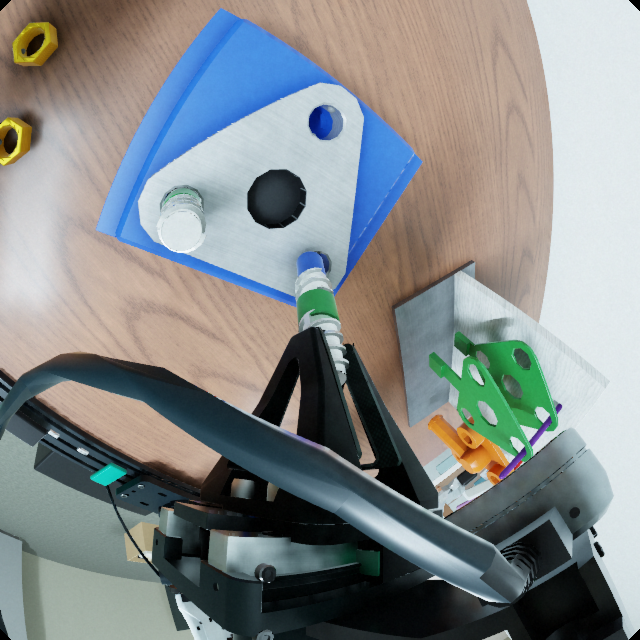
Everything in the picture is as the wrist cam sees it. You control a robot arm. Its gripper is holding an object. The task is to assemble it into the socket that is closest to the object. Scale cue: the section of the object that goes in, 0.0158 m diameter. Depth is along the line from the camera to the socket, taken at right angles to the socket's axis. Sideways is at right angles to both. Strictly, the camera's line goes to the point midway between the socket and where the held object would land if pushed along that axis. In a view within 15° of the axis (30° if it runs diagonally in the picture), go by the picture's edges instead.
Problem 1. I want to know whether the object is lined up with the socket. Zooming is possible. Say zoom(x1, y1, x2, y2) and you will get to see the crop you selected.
zoom(240, 190, 370, 320)
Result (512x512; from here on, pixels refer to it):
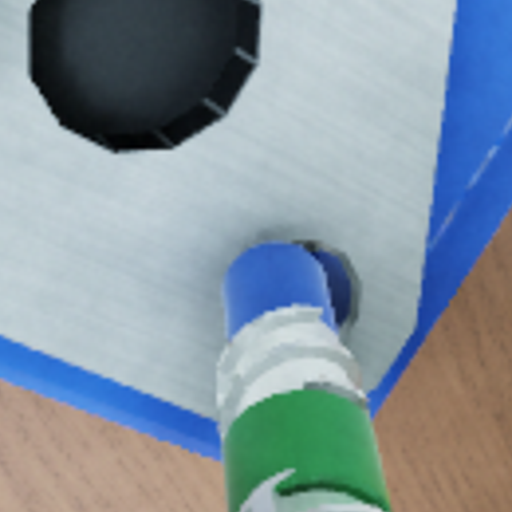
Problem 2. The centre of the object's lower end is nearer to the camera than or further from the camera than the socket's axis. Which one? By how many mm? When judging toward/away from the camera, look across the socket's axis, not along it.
10.0 mm nearer
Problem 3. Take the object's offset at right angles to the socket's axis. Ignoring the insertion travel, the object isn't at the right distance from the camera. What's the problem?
It's too close to the camera.
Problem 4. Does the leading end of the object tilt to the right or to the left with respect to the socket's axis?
Right
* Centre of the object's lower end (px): (272, 275)
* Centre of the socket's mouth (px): (295, 307)
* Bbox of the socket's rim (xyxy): [231, 243, 357, 370]
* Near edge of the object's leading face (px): (244, 246)
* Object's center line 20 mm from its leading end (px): (284, 355)
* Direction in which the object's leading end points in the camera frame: [-0.11, -0.72, 0.69]
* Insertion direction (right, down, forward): [-0.40, -0.53, 0.75]
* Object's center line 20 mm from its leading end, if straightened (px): (325, 328)
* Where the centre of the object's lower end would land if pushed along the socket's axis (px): (262, 265)
